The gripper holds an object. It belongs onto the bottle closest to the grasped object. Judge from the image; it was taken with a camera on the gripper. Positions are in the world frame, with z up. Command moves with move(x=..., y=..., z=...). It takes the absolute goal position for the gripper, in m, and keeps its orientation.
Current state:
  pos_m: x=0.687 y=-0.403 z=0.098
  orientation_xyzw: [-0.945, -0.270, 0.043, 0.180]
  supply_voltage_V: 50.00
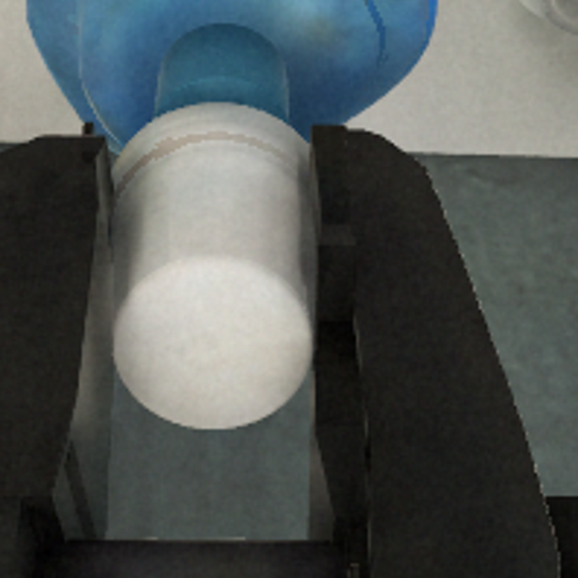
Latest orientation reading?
[-0.945, -0.270, 0.043, 0.180]
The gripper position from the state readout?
x=0.687 y=-0.403 z=0.098
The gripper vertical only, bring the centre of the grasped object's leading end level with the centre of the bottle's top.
move(x=0.687, y=-0.403, z=0.097)
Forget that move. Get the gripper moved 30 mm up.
move(x=0.687, y=-0.403, z=0.128)
